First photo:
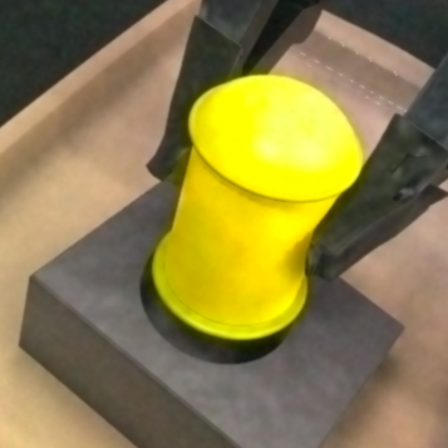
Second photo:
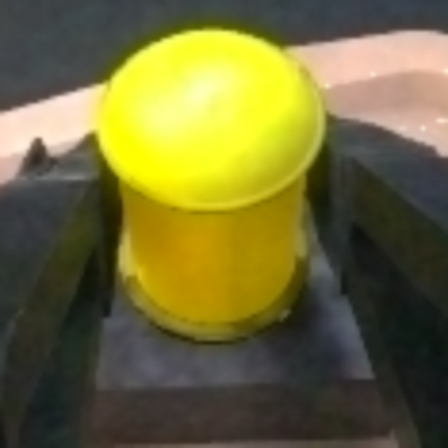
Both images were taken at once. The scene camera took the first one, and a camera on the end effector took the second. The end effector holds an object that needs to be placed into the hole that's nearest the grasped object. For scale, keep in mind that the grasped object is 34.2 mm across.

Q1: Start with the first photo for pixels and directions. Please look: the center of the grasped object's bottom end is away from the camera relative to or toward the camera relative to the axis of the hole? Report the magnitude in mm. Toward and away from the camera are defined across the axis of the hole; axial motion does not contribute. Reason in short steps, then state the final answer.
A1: The first photo: lower end at [230, 275], hole at [220, 292]
The second photo: lower end at [214, 255], hole at [215, 258]
Let g be the gap along the axis, d the offset away from the first photo's camera, and s the offset to the right in the first photo
s ≈ 0.6 mm
In the first photo it looks 4.2 mm out along the axis: 0.6 g + 0.8 d = 4.2
In the second photo it looks 0.6 mm out along the axis: 0.52 g - 0.84 d - 0.15 s = 0.6
Solving: g = 4.4 mm, d = 1.9 mm
Final answer: 1.9 mm away

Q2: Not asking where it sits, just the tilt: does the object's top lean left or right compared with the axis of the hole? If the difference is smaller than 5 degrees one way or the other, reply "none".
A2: none

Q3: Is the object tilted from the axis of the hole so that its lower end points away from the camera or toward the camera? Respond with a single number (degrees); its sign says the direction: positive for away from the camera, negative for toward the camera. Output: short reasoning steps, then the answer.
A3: Lower end at [230, 275]
30 mm back along its center line: [263, 178]
If it were straight, that would be at [271, 186]
The difference has a component of 4.9 px away from the camera
At about 3.6 px/mm, that's 4.9 / 3.6 = 1.4 mm
Its top leans asin(1.4 / 30) = 3° that way, so its lower end points toward the camera
Final answer: -3

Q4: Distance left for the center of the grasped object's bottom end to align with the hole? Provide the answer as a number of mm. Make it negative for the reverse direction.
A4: 0.6
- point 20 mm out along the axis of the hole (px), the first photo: [245, 237]
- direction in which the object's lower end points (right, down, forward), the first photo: [-0.30, 0.72, 0.63]
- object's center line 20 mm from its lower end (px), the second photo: [212, 194]
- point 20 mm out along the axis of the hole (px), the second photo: [205, 198]
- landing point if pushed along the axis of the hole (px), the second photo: [216, 267]
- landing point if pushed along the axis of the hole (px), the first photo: [225, 287]
